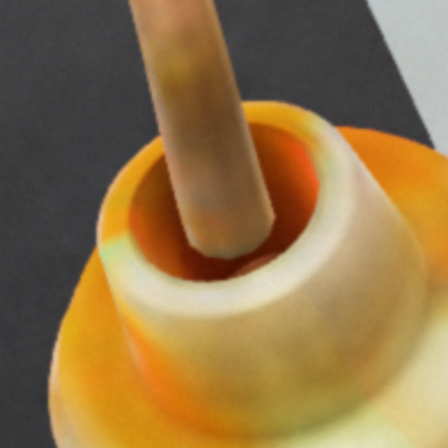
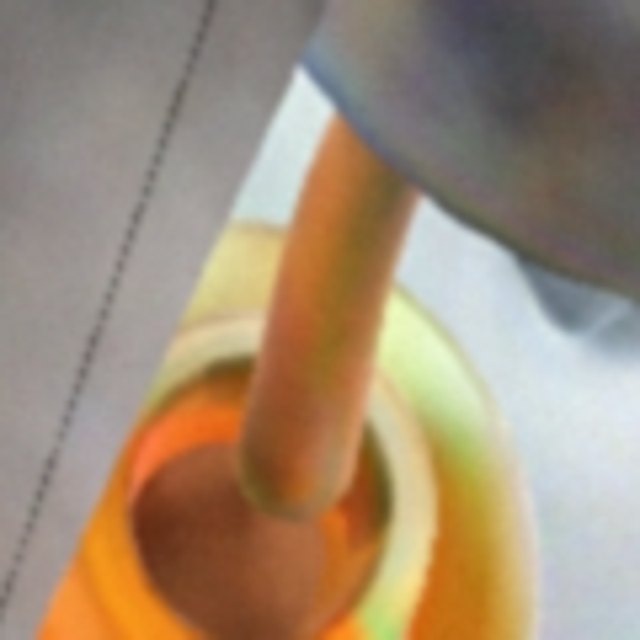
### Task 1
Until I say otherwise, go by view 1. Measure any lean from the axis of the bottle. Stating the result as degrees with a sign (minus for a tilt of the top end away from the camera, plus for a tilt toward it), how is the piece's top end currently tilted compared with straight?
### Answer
+4.0°
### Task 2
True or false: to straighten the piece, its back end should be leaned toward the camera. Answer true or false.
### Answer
false
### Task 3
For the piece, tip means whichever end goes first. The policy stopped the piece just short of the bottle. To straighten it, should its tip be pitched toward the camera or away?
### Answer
Its tip should be pitched toward the camera.
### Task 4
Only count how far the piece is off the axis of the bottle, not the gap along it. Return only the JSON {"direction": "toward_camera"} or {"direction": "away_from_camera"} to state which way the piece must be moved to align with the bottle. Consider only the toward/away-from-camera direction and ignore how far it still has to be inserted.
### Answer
{"direction": "away_from_camera"}
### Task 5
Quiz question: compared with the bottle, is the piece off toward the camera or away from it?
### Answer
Toward it
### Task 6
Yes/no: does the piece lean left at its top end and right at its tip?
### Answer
no
